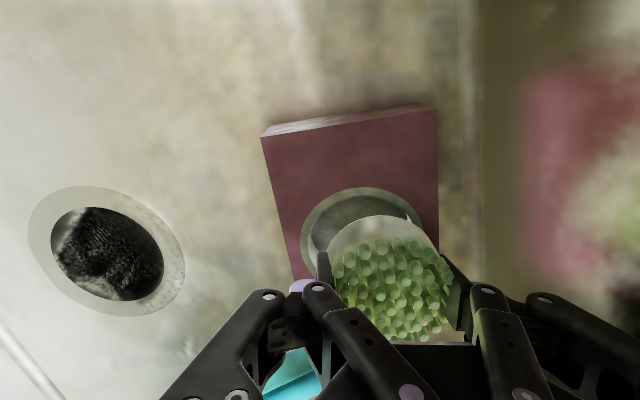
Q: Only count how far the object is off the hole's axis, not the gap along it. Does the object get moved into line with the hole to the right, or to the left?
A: left

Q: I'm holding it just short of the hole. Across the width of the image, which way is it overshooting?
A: To the right.

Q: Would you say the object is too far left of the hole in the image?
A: No

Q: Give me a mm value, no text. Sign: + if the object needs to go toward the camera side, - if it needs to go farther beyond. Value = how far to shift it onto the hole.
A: 6.8
